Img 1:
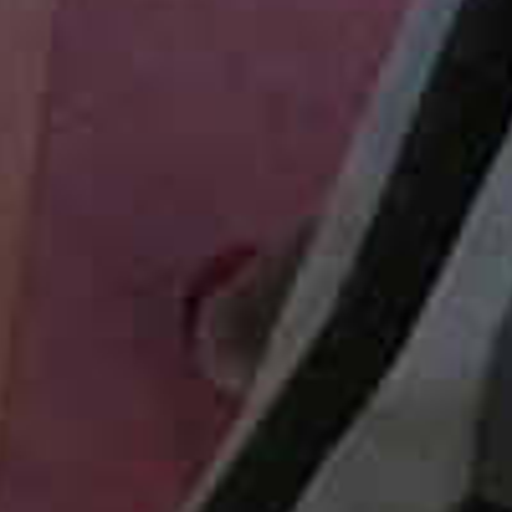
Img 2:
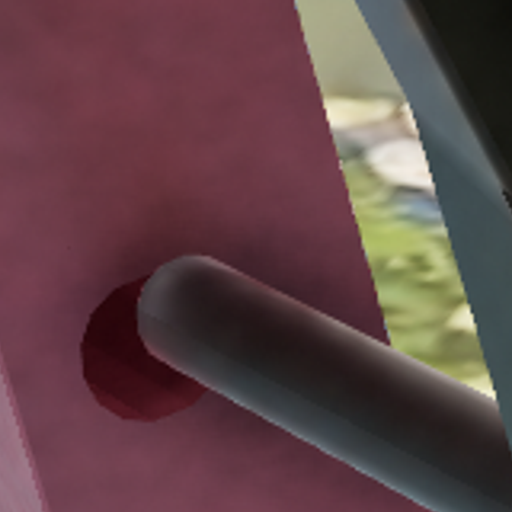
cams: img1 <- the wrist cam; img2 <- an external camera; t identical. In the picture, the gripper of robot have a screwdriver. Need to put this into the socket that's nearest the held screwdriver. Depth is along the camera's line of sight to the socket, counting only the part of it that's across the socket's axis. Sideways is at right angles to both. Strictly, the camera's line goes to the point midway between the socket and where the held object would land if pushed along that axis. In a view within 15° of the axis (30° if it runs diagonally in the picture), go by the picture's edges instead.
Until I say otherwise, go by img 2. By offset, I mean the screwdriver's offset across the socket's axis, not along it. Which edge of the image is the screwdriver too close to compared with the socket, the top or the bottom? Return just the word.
top
